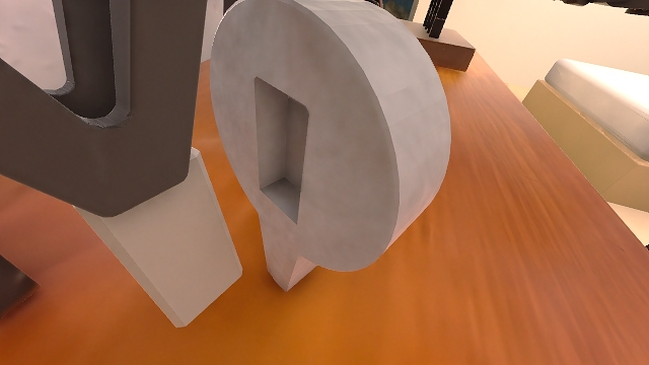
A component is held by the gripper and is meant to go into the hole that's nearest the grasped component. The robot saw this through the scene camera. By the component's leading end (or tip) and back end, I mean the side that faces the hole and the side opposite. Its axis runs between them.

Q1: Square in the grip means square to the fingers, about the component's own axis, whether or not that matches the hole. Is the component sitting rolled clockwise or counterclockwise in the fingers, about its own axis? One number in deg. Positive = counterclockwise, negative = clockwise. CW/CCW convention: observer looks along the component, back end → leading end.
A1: 0
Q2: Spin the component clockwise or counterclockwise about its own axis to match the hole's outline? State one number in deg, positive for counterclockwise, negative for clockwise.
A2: -10
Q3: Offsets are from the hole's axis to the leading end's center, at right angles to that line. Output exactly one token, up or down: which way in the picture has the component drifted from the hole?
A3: down
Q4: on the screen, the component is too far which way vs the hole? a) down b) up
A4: a
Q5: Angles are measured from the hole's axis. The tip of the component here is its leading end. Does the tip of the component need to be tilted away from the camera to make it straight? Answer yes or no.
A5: no
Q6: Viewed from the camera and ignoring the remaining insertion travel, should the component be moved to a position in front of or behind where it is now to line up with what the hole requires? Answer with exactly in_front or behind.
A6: in_front
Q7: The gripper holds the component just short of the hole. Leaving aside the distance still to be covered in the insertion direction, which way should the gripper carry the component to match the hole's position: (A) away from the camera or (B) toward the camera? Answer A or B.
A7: B
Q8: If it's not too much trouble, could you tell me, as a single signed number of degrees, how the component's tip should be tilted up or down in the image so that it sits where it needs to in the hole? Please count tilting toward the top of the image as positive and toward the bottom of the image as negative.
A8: -6°
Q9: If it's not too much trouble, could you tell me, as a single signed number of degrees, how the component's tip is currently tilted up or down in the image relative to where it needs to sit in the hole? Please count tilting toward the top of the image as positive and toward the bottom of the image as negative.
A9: +6°
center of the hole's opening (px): (278, 159)
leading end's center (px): (205, 206)
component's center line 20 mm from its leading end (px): (125, 254)
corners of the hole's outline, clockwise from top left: (253, 74), (309, 108), (297, 225), (259, 189)
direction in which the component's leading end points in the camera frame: [0.59, -0.49, 0.64]
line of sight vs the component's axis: 74°
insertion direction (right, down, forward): [0.69, -0.41, 0.59]
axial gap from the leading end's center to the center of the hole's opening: 24.8 mm
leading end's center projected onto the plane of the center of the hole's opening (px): (276, 171)
